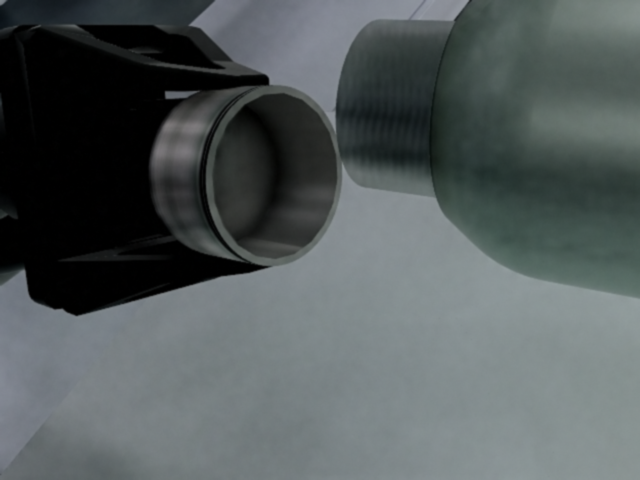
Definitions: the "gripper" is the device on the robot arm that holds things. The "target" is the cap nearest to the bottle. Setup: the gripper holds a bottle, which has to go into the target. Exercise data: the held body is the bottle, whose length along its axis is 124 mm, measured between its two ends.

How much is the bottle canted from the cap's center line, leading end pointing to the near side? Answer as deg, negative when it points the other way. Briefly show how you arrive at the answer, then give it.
If it were straight, the bottle would be seen about 48° from end-on
It's seen about 63° from end-on
Its tail end leans 63 - 48 = 15° to the far side, so its leading end points to the near side
=> 15

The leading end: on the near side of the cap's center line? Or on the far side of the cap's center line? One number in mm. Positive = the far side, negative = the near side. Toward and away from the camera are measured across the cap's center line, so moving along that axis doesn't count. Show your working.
Leading end at [377, 105], cap at [279, 176]
Gap along the axis ≈ 33.1 mm
Pushed straight in, it lands at [289, 106]
Its miss has a component of 8.4 px to the far side
Scale that way ≈ 2.63 px/mm
Offset = 8.4 / 2.63 = 3.2 mm
=> 3.2

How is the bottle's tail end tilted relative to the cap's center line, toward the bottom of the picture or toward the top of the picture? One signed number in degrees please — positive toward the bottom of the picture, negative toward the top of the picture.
4
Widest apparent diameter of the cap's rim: 165 px
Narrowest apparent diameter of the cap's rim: 124 px
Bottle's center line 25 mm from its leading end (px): [470, 113]
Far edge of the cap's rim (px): [337, 176]
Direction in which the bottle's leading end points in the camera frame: [-0.85, -0.16, 0.49]
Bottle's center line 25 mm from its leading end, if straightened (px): [458, 104]
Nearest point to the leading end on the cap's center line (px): [365, 183]
